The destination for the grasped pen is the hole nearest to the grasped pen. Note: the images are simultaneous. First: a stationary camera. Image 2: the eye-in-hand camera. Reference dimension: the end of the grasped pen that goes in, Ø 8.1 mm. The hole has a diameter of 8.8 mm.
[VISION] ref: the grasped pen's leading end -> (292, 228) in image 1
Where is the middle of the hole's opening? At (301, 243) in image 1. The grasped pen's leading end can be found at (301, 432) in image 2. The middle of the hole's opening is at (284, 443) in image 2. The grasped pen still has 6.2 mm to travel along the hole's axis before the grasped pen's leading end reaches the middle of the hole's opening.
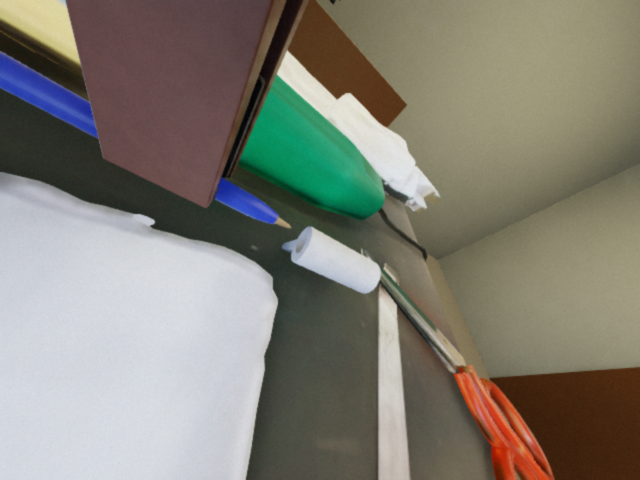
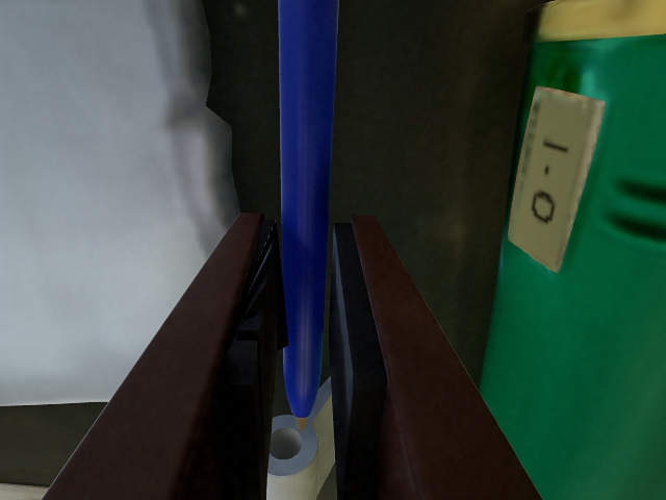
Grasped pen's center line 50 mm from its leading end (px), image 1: (158, 155)
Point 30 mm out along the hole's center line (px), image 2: (282, 352)
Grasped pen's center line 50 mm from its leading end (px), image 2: (304, 249)
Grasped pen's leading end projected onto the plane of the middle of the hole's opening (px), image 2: (301, 448)
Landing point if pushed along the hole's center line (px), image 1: (304, 234)
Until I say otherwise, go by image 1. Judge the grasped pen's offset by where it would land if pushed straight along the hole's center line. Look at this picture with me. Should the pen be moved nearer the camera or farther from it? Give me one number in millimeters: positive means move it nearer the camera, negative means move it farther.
+1.9 mm
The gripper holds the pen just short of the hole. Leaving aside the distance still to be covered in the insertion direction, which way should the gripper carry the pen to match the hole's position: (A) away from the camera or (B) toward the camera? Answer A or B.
B
